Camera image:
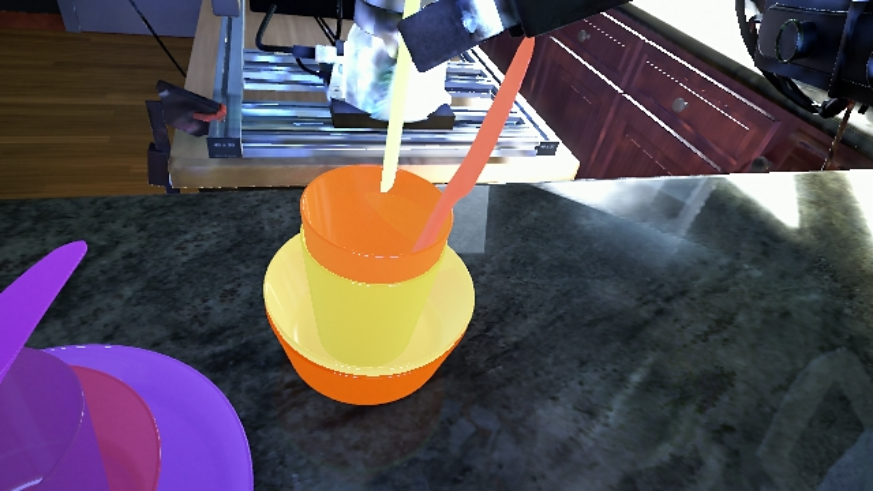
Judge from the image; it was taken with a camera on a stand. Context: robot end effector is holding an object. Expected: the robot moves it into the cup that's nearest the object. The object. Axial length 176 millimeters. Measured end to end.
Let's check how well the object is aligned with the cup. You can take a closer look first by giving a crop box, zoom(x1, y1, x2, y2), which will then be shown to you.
zoom(190, 0, 520, 330)
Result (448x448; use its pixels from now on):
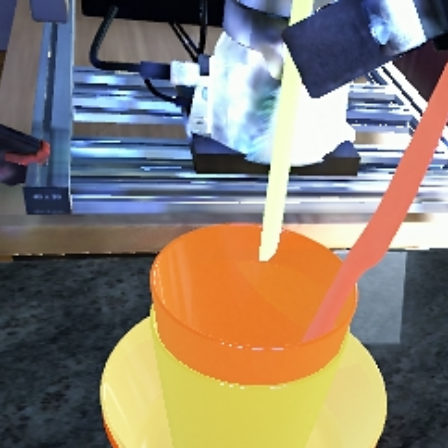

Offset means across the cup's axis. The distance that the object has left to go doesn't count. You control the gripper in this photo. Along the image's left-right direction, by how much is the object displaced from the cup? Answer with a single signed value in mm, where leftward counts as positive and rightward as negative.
-2.1 mm

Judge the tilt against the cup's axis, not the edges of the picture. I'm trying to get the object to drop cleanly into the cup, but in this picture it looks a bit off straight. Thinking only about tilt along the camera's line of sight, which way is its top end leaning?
Away from the camera

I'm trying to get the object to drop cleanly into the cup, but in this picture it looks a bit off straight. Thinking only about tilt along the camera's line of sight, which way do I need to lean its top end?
Toward the camera

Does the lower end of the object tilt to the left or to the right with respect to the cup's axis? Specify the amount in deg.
0.9 degrees left

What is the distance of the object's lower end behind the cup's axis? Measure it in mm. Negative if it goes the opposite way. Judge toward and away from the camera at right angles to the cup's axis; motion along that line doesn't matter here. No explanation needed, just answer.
4.3

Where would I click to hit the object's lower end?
[265, 258]

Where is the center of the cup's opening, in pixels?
[257, 279]

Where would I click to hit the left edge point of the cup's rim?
[156, 268]

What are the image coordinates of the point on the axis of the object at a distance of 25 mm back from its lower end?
[273, 195]

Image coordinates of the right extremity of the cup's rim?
[354, 291]

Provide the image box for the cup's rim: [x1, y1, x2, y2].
[156, 226, 353, 345]

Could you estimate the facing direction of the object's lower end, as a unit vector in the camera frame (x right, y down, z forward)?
[-0.17, 0.83, 0.54]

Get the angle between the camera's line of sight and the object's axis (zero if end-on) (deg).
62.9

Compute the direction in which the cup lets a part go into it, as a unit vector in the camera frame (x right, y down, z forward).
[-0.16, 0.75, 0.64]

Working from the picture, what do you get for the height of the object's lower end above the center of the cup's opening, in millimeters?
6.9

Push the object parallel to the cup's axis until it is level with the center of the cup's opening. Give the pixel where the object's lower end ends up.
[263, 273]

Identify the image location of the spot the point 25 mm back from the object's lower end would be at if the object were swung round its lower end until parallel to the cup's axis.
[271, 198]
